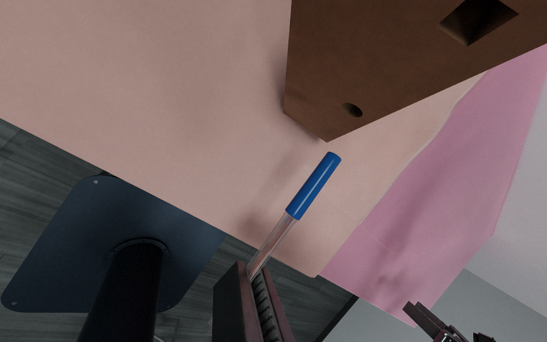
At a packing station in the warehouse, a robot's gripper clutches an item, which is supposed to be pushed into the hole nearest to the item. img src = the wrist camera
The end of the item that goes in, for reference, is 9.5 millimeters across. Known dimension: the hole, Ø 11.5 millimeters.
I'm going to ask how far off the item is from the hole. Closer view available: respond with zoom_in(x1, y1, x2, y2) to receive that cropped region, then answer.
zoom_in(260, 60, 420, 220)
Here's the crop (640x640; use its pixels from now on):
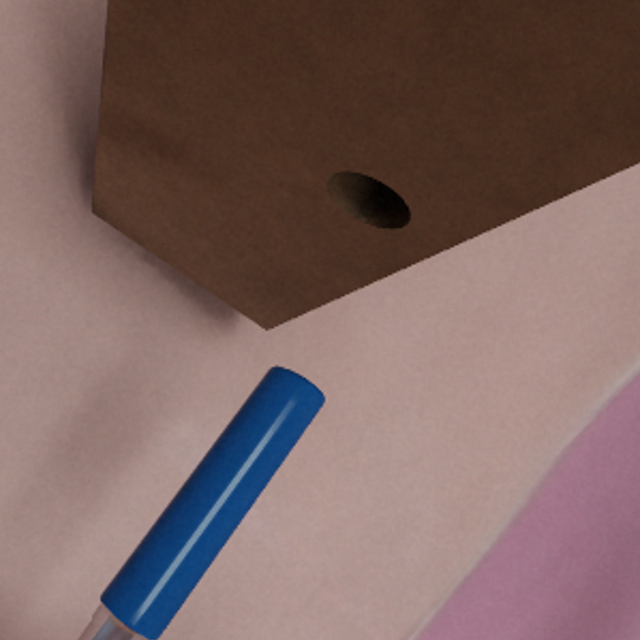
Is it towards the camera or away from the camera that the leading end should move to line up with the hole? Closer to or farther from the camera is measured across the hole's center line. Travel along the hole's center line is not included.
Towards
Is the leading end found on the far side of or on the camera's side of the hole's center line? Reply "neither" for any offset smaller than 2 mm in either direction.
Far side
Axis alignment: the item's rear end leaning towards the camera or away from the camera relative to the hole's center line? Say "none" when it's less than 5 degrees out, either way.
none
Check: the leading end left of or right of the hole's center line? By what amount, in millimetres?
Right, 6.2 mm
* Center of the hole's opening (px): x=367, y=201
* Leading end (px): x=300, y=381
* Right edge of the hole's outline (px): x=408, y=223
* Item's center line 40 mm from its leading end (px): x=131, y=613
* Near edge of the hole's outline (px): x=379, y=180
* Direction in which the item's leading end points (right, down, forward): [0.58, -0.82, -0.04]
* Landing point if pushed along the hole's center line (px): x=394, y=246
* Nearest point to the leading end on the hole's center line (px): x=267, y=346
